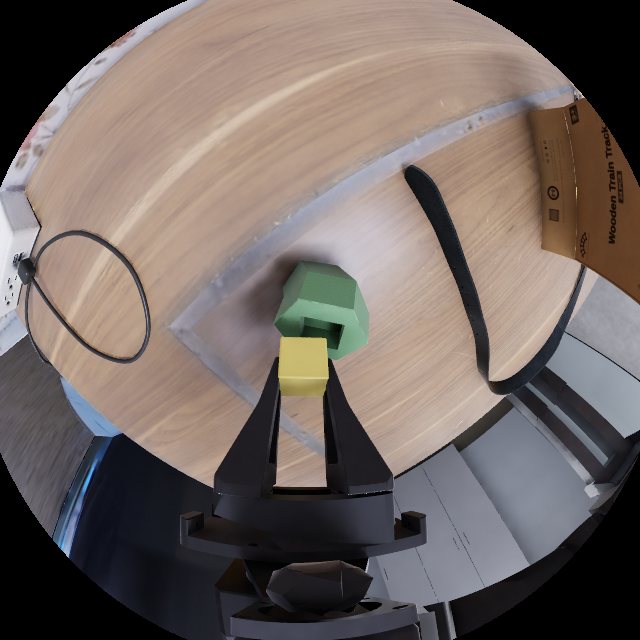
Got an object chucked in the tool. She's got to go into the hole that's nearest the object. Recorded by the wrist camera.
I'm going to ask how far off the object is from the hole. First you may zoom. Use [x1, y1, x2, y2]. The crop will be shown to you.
[240, 280, 380, 420]
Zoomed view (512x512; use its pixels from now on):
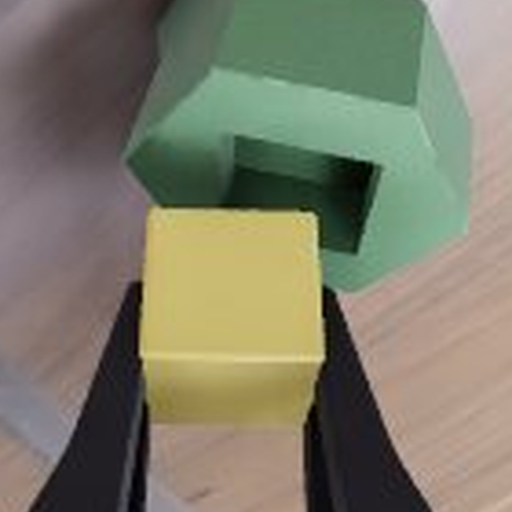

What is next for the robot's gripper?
Tilt the object's tail end 12.1° left, pivoting on its leading end. Move the object 8 mm right. Then push it straight in.

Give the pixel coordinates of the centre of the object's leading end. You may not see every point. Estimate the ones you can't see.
[230, 253]

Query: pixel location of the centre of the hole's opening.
[293, 198]

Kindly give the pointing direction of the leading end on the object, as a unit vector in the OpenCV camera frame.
[-0.04, -0.77, 0.64]

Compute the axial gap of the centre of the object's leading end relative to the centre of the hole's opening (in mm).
14 mm

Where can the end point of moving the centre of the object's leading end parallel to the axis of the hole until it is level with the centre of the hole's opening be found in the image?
[247, 188]

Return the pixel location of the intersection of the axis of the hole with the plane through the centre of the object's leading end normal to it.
[279, 263]
